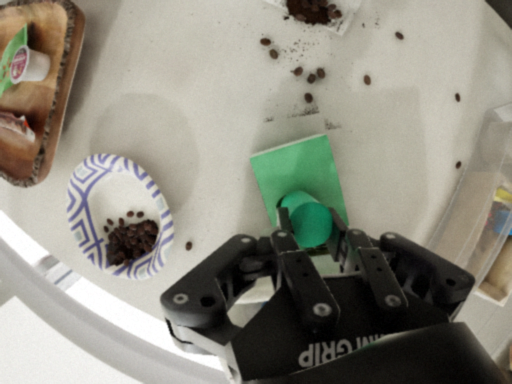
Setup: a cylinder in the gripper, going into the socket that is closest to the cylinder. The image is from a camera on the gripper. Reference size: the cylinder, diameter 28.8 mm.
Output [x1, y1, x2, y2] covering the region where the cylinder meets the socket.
[230, 170, 340, 280]
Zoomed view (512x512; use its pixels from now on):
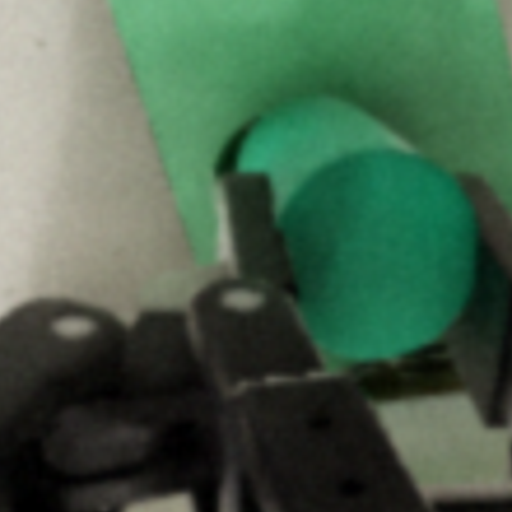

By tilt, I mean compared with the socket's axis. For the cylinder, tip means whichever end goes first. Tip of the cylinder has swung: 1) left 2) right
1

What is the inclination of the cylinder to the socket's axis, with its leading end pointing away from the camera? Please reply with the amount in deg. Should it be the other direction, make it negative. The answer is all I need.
6
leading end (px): x=314, y=174
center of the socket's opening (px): x=291, y=186
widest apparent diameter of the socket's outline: 160 px
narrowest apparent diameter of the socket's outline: 150 px
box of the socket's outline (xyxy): [212, 108, 370, 260]
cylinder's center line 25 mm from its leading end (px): x=336, y=202
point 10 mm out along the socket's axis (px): x=296, y=203
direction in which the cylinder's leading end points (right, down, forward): [0.03, -0.12, 0.99]
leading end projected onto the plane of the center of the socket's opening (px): x=311, y=167
